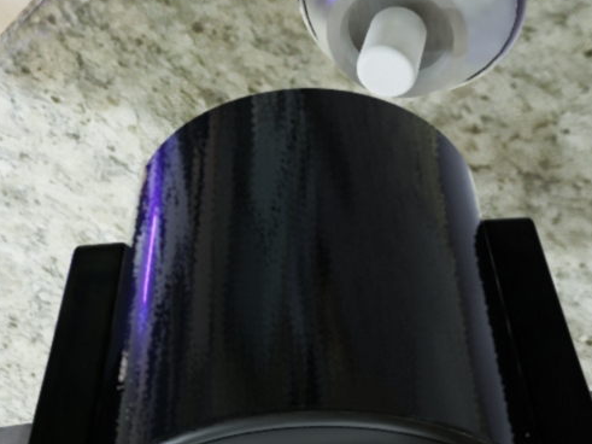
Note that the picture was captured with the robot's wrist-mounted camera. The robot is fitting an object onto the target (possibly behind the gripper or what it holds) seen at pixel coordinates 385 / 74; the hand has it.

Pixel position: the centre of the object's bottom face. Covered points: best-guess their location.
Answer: [305, 219]
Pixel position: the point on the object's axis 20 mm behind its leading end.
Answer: [309, 332]
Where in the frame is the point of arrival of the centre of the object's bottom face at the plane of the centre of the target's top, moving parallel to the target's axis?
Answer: [360, 61]
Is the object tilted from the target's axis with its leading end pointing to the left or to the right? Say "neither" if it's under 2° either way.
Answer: left
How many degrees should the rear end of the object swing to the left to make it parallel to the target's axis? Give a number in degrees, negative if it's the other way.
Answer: +16
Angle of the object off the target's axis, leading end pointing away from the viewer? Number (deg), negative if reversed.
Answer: -1
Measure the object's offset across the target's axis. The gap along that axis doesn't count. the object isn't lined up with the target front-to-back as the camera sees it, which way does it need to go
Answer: back, away from the camera
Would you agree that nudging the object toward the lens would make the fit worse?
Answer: Yes
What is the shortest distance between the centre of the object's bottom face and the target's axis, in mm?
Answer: 5.5
